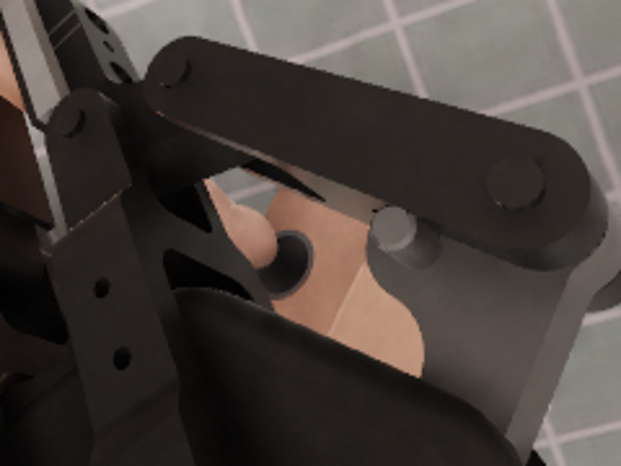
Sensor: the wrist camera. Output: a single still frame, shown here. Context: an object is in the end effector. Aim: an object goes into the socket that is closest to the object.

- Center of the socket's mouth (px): (282, 264)
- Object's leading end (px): (268, 255)
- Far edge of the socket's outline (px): (263, 250)
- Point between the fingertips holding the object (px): (10, 69)
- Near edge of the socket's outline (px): (301, 278)
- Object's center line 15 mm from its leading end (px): (233, 228)

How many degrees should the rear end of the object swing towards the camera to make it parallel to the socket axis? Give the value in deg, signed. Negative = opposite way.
0.3

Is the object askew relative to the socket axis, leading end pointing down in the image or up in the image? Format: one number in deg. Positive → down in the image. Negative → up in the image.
0.6

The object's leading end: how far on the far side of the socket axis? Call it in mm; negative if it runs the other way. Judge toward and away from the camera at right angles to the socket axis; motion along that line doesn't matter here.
4

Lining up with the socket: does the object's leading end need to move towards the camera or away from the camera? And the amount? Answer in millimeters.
Towards, 4 mm
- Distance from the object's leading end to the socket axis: 4 mm
